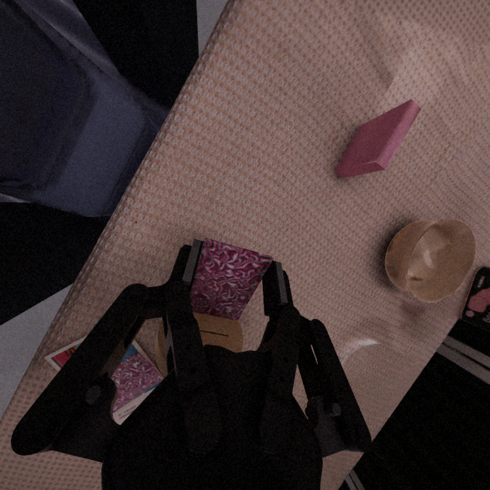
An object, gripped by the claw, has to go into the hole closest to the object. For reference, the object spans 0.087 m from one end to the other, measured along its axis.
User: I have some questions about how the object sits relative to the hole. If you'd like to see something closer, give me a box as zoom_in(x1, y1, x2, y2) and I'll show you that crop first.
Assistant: zoom_in(130, 200, 290, 360)
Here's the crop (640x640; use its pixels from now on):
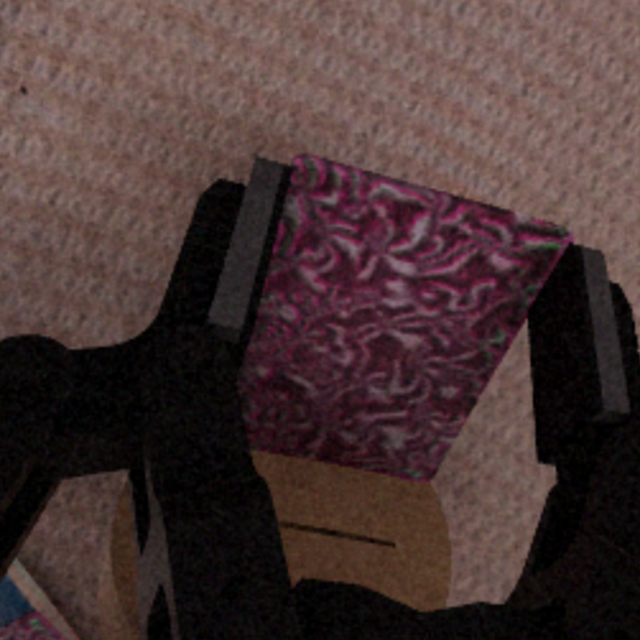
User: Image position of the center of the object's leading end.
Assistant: (320, 461)
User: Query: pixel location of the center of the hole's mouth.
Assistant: (295, 526)
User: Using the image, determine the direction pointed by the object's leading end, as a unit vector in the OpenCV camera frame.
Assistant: [-0.36, 0.77, 0.52]
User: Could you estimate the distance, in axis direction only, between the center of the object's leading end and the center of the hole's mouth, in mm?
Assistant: 33.1 mm
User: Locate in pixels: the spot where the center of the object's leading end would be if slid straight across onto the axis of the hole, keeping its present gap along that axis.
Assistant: (328, 449)
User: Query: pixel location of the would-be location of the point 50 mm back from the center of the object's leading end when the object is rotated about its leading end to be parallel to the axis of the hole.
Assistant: (383, 316)
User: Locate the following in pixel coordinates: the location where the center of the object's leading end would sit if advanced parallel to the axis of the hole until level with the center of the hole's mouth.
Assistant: (286, 539)
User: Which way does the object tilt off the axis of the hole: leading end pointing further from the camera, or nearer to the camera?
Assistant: further
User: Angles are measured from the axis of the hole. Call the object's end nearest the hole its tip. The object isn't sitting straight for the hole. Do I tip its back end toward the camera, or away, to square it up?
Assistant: Away
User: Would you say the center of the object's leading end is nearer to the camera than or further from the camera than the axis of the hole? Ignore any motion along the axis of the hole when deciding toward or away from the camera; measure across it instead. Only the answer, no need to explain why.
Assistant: nearer
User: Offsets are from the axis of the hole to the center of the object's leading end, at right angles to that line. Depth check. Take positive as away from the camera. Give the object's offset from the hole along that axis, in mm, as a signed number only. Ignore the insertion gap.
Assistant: -4.5
